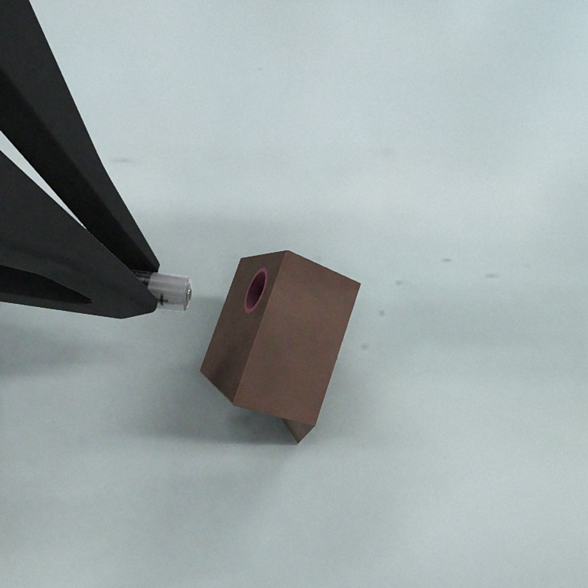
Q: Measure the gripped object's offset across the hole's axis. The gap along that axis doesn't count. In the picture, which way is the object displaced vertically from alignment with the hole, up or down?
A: Down
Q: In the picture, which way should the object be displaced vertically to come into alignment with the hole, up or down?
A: Up
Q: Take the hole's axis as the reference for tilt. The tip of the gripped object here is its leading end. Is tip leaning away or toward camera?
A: toward
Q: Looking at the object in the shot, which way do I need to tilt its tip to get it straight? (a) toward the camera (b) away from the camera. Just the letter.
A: b
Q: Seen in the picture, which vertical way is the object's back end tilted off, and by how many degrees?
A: Down, 14°
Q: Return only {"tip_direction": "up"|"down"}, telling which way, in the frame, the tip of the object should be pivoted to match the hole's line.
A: {"tip_direction": "down"}
